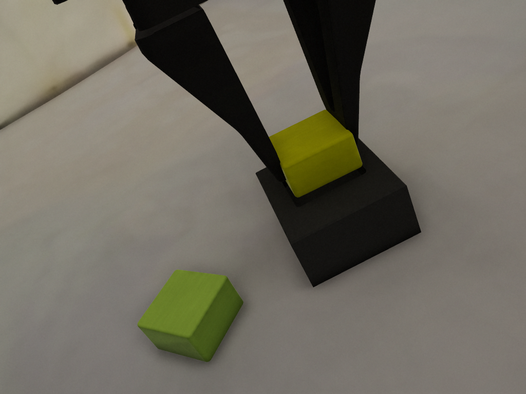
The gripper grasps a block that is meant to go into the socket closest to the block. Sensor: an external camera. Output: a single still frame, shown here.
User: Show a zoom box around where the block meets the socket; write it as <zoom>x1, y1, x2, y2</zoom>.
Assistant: <zoom>230, 100, 390, 260</zoom>
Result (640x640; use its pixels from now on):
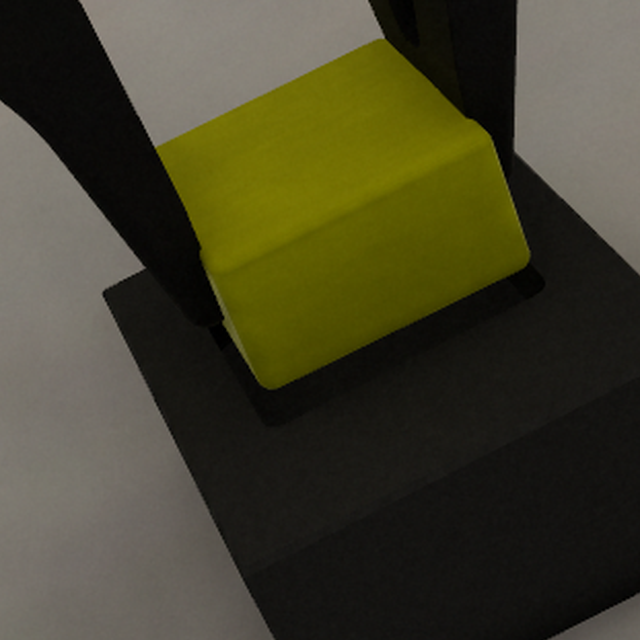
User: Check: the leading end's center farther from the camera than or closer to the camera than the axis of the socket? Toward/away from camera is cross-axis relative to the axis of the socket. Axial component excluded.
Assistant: closer
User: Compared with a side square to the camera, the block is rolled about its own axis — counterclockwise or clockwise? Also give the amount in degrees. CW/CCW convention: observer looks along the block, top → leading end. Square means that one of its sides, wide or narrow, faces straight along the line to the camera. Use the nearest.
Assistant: 8° counterclockwise
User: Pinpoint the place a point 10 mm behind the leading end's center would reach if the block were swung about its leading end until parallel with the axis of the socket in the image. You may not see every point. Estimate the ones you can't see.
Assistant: (318, 188)
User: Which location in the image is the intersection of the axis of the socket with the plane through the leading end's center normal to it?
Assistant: (344, 259)
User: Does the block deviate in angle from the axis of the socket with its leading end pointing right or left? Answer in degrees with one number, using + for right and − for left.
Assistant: -1
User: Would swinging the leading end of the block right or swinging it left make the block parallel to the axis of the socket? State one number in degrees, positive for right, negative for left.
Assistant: 1
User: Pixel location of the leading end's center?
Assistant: (353, 268)
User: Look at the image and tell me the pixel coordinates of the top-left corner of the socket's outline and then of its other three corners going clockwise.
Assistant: (185, 288), (434, 159), (551, 286), (267, 432)
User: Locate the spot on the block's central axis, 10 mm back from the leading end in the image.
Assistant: (320, 185)
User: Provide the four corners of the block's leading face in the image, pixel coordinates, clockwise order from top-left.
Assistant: (189, 269), (429, 152), (538, 266), (267, 398)
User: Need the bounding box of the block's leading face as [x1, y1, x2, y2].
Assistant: [189, 152, 538, 398]
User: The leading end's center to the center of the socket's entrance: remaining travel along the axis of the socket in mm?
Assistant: 3.7 mm
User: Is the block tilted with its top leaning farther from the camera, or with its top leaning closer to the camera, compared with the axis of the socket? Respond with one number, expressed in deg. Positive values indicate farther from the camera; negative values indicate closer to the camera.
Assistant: 1
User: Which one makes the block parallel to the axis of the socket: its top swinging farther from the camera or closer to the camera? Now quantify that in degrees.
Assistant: 1° closer
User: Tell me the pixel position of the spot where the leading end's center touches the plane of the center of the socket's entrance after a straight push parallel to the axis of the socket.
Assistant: (365, 296)
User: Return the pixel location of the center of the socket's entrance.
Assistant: (356, 287)
